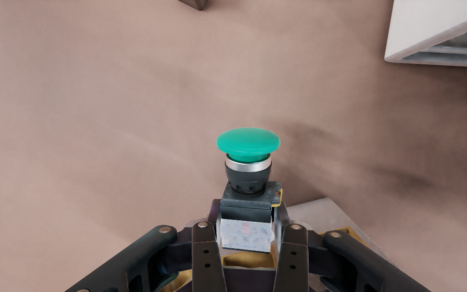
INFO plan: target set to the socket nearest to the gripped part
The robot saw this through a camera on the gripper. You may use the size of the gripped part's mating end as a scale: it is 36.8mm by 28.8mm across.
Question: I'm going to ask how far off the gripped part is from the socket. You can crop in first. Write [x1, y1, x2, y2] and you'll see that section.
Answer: [120, 22, 390, 292]
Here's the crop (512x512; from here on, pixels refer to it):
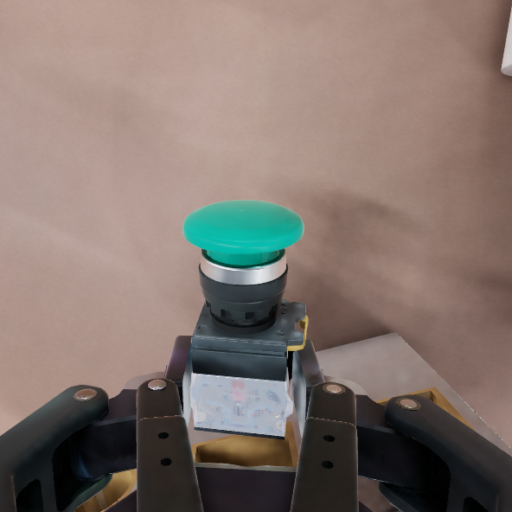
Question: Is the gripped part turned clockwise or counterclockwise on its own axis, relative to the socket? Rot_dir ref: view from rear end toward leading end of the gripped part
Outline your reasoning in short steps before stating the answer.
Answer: Across its leading end, its midline runs from [202, 404] to [285, 413]
Matched to the socket, that would run from [201, 409] to [285, 408]
So it's rolled about 9° clockwise
Final answer: Clockwise
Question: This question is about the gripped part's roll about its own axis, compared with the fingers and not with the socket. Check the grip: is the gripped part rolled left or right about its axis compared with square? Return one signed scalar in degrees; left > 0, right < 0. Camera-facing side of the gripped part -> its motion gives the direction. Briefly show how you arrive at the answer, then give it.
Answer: Across its leading end, its midline runs from [202, 404] to [285, 413]
Square in the fingers, that would run from [201, 408] to [285, 409]
So it's rolled about 7° left
Final answer: 7
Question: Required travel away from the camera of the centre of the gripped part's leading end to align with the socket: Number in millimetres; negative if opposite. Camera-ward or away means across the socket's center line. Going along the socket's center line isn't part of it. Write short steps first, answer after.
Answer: Leading end at [243, 409], socket at [240, 457]
Gap along the axis ≈ 17.9 mm
Pushed straight in, it lands at [255, 451]
Its miss has a component of 0.6 px away from the camera
Scale that way ≈ 1.46 px/mm
Offset = 0.6 / 1.46 = 0.4 mm
Final answer: -0.4
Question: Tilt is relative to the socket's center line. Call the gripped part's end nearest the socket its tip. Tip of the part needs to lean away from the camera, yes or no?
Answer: No
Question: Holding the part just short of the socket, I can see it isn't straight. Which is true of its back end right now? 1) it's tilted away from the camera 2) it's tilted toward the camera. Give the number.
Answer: 2
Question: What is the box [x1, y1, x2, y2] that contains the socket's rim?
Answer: [189, 425, 293, 494]
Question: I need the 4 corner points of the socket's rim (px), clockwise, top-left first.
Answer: [196, 446], [285, 425], [293, 470], [189, 494]
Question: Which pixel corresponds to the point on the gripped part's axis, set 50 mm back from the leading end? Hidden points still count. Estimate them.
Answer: [243, 293]
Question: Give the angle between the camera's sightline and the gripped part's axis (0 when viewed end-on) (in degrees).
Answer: 48°
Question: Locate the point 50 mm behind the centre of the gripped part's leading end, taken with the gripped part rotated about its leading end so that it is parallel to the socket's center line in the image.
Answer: [207, 285]
